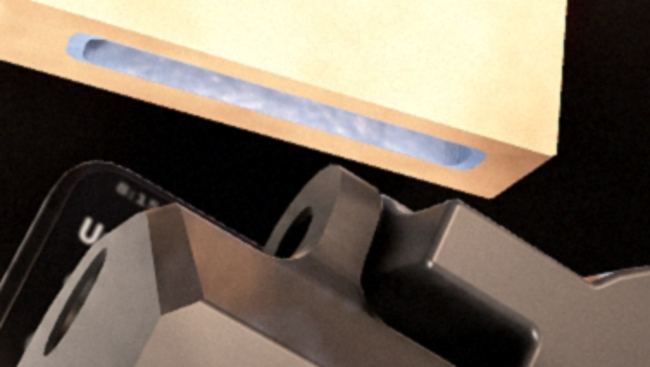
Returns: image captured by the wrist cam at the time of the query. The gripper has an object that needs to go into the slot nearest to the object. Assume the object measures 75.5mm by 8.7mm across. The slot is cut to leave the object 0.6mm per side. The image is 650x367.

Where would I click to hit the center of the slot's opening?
[283, 105]
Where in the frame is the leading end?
[259, 253]
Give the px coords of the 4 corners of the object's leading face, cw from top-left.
[105, 150], [420, 334], [397, 346], [90, 169]
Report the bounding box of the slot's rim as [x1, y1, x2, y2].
[79, 35, 477, 168]
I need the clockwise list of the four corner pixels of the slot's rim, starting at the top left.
[89, 35], [477, 150], [454, 168], [79, 59]
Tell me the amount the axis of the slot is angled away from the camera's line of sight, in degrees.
62.8
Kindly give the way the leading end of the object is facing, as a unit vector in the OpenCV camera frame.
[0.31, -0.80, 0.52]
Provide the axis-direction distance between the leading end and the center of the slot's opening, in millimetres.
30
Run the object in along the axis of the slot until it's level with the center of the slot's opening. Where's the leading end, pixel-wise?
[283, 106]
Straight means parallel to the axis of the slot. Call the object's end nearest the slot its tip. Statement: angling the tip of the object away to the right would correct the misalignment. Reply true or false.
false
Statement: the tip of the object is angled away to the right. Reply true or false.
true
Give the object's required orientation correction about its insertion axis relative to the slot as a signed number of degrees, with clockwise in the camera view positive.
-6.5°
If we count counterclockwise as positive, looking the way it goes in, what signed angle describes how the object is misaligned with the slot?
-6.5°
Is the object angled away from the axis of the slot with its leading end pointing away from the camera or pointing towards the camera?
Away
